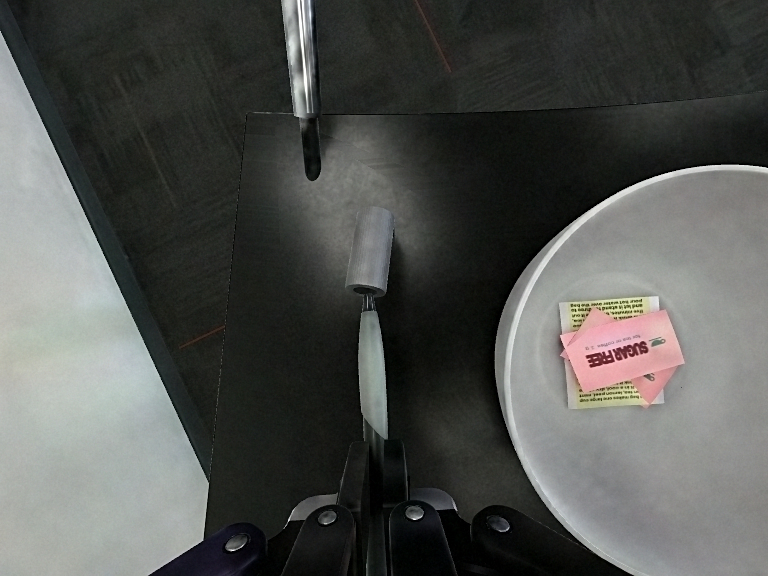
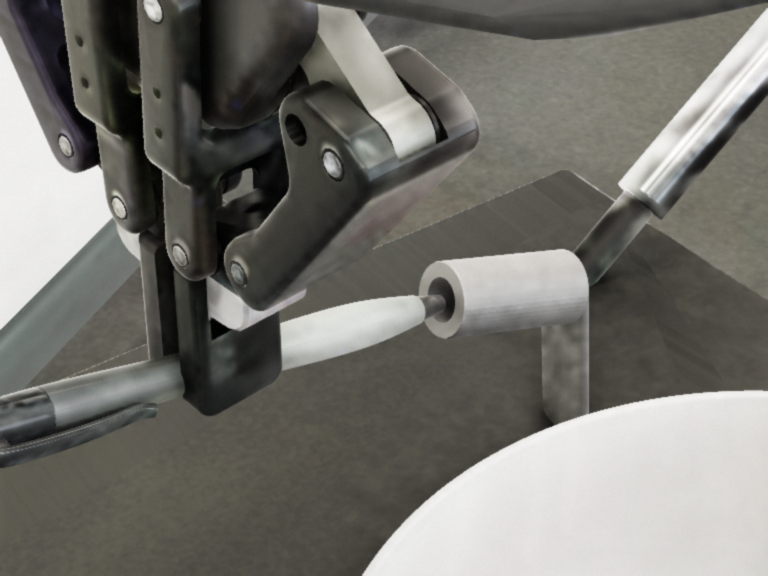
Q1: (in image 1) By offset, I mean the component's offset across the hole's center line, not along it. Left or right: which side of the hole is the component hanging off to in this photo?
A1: right
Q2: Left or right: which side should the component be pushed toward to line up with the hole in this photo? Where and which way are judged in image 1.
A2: left
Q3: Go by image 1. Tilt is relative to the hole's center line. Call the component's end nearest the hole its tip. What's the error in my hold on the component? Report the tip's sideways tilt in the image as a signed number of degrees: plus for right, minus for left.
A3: -10°
